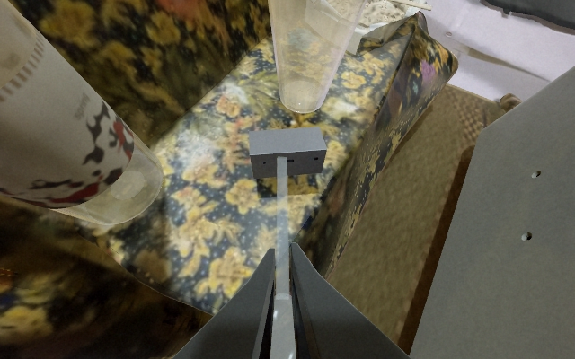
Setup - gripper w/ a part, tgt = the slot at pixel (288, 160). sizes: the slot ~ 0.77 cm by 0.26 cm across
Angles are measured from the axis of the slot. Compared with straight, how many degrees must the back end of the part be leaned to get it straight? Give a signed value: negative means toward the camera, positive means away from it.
-9°
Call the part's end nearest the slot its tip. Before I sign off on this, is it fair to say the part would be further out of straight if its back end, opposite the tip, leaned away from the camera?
Yes
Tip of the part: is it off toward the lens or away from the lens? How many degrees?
Toward the lens, 9°
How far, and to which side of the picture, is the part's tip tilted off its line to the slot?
7° to the right
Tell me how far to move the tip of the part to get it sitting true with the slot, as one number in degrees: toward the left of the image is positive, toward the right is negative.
7°
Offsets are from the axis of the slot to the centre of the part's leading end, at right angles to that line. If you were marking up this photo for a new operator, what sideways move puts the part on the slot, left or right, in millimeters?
Right, 4.2 mm
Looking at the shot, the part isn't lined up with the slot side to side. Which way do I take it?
Right
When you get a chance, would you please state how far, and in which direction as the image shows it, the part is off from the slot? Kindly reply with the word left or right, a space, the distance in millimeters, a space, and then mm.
left 4.2 mm
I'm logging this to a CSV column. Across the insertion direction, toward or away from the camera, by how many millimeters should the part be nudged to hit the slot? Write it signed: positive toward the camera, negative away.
-7.8
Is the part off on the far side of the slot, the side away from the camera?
No
